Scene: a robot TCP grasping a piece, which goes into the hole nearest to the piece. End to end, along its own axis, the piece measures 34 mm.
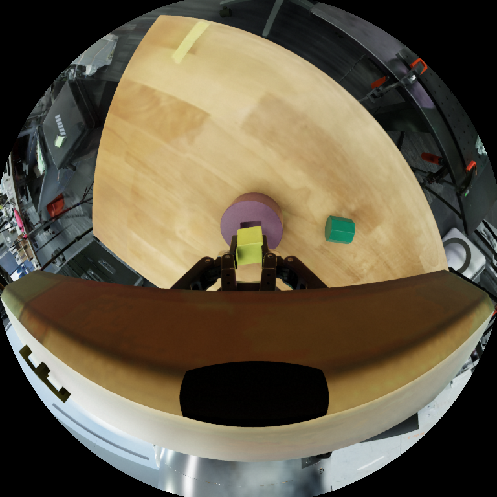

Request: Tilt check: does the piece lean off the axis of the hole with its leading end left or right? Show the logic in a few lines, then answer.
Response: Leading end at (249,237)
30 mm back along its center line: (249,252)
If it were straight, that would be at (244,251)
The difference has a component of 5.0 px right
At about 0.91 px/mm, that's 5.0 / 0.91 = 5.5 mm
Its back end leans asin(5.5 / 30) = 11° that way, so its leading end points left
Final answer: left
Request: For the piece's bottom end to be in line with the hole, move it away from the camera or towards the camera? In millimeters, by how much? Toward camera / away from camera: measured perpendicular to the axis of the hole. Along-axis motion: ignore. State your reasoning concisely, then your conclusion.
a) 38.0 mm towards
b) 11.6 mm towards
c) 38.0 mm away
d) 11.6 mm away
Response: Leading end at (249,237), hole at (250,230)
Gap along the axis ≈ 34.8 mm
Pushed straight in, it lands at (254,224)
Its miss has a component of 7.1 px towards the camera
Scale that way ≈ 0.61 px/mm
Offset = 7.1 / 0.61 = 11.6 mm
Final answer: d
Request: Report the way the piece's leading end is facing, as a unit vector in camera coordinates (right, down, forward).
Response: [0.01, -0.60, 0.80]
